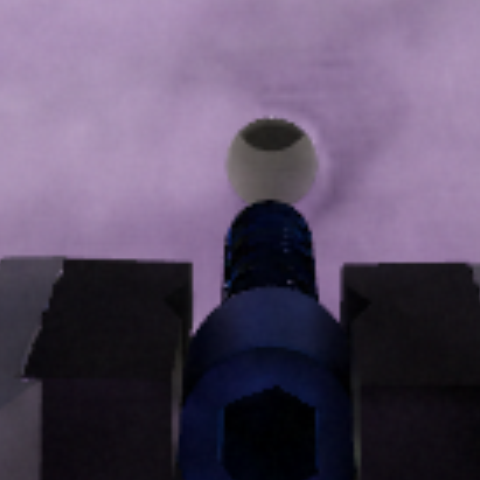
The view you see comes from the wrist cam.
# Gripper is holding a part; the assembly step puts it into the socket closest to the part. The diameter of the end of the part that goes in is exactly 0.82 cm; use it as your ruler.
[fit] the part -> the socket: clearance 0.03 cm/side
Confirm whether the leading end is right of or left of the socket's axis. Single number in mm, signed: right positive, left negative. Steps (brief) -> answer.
Leading end at (268, 241), socket at (271, 163)
Gap along the axis ≈ 6.5 mm
Pushed straight in, it lands at (268, 207)
Its miss has a component of 3.3 px left
Scale that way ≈ 9.99 px/mm
Offset = 3.3 / 9.99 = 0.3 mm
So: -0.3

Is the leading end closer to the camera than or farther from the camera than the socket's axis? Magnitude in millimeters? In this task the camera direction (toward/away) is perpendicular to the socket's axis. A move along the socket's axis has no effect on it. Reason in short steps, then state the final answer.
Leading end at (268, 241), socket at (271, 163)
Gap along the axis ≈ 6.5 mm
Pushed straight in, it lands at (268, 207)
Its miss has a component of 43.9 px farther from the camera
Scale that way ≈ 10.01 px/mm
Offset = 43.9 / 10.01 = 4.4 mm
So: Farther, 4.4 mm

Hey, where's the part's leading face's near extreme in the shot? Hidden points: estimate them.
(268, 196)

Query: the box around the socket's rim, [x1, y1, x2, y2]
[226, 119, 316, 208]

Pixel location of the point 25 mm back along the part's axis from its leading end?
(266, 419)

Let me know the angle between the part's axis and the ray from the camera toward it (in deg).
26°

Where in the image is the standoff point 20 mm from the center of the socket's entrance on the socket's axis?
(272, 271)

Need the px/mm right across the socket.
10.0

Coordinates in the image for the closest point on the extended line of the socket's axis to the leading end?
(272, 194)
